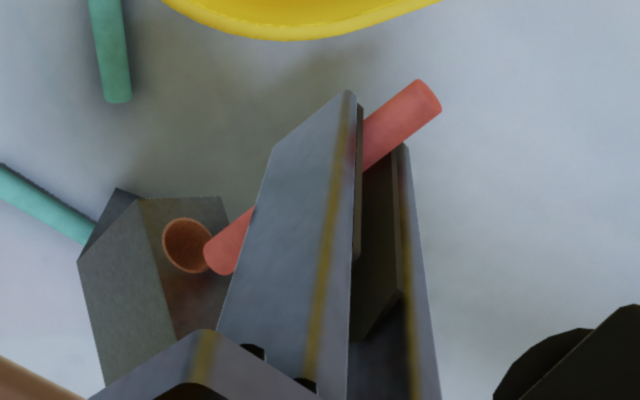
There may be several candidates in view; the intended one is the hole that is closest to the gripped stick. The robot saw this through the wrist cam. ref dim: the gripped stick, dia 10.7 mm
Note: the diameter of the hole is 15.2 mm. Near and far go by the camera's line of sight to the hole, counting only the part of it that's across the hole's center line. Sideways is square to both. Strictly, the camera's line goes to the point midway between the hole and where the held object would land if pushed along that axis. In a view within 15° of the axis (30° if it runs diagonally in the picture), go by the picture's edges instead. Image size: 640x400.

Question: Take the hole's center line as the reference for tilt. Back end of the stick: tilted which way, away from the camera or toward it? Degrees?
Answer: Away from the camera, 14°
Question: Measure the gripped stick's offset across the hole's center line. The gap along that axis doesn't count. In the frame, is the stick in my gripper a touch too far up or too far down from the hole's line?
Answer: down
